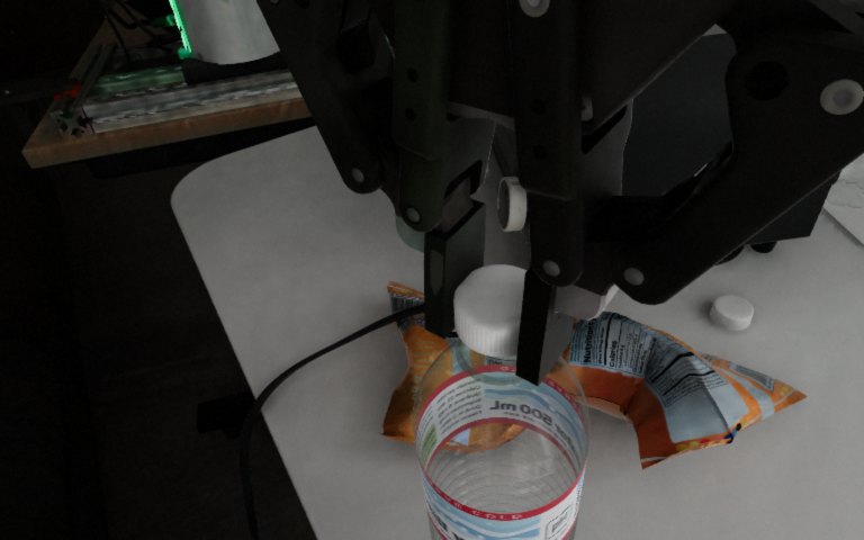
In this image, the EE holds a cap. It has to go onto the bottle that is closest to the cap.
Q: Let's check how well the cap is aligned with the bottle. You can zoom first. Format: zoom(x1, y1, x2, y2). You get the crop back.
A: zoom(400, 250, 560, 410)
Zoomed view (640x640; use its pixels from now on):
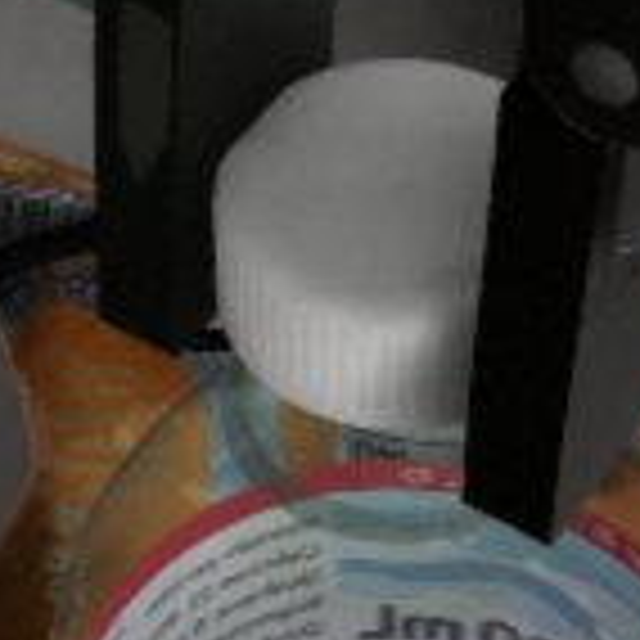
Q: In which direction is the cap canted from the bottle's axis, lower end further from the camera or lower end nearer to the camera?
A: Further
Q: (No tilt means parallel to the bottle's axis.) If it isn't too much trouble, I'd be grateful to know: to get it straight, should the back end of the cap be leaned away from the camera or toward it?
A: Away
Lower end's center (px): (397, 282)
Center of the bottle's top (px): (397, 390)
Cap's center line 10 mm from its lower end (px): (397, 192)
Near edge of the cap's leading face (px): (399, 430)
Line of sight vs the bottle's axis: 42°
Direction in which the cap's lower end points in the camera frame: [0.08, 0.71, 0.70]
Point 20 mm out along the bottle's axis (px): (395, 206)
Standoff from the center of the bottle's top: 12 mm
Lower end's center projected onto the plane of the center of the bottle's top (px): (398, 394)
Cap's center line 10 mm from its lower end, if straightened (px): (396, 184)
